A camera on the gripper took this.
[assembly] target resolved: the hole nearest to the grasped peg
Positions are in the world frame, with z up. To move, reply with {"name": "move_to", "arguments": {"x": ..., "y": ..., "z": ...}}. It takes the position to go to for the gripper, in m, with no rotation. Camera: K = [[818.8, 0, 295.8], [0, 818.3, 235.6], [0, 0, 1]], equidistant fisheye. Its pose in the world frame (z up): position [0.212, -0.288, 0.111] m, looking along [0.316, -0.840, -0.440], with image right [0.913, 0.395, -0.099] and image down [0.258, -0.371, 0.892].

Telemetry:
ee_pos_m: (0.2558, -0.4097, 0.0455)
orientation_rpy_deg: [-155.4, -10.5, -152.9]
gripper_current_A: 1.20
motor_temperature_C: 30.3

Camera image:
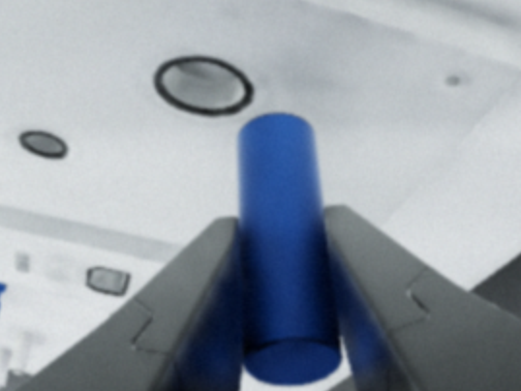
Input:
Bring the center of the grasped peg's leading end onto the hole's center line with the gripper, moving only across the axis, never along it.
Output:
{"name": "move_to", "arguments": {"x": 0.2409, "y": -0.4156, "z": 0.0455}}
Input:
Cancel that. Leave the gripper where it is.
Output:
{"name": "move_to", "arguments": {"x": 0.2558, "y": -0.4097, "z": 0.0455}}
